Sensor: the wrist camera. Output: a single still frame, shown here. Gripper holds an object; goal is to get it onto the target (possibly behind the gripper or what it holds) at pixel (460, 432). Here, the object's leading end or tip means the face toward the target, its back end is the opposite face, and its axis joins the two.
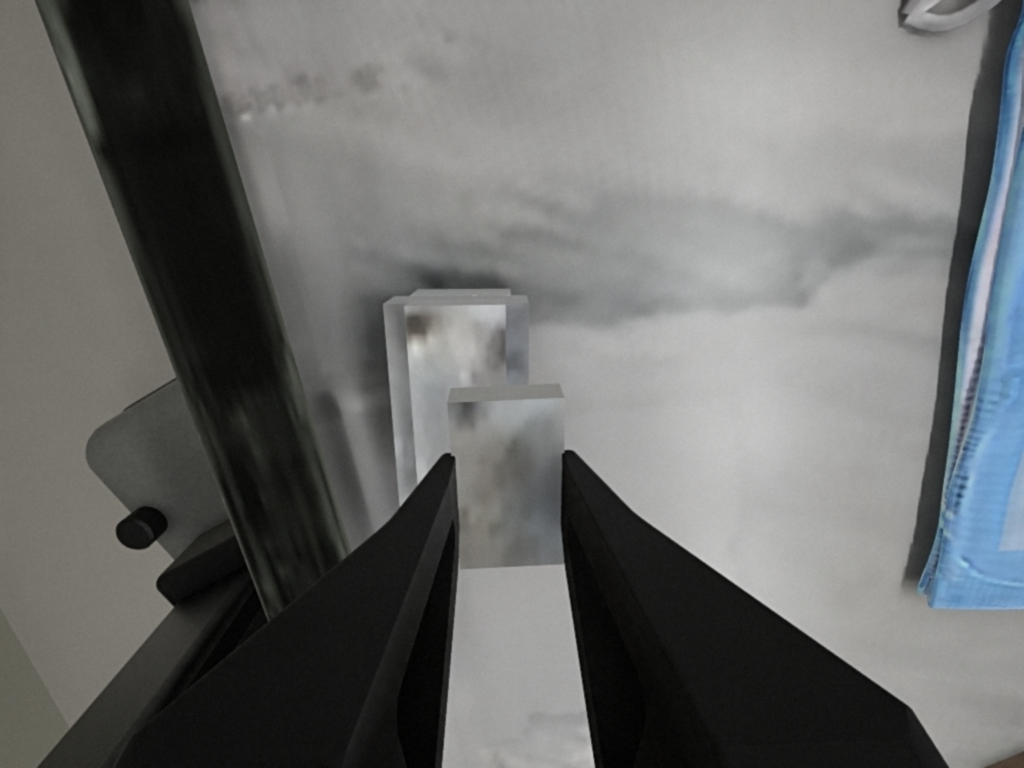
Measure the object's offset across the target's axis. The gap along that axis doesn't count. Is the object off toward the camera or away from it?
toward
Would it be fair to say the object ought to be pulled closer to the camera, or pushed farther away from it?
pushed
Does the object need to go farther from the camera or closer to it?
Farther from the camera, by 7 mm.
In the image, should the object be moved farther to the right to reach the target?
No
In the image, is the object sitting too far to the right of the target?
Yes
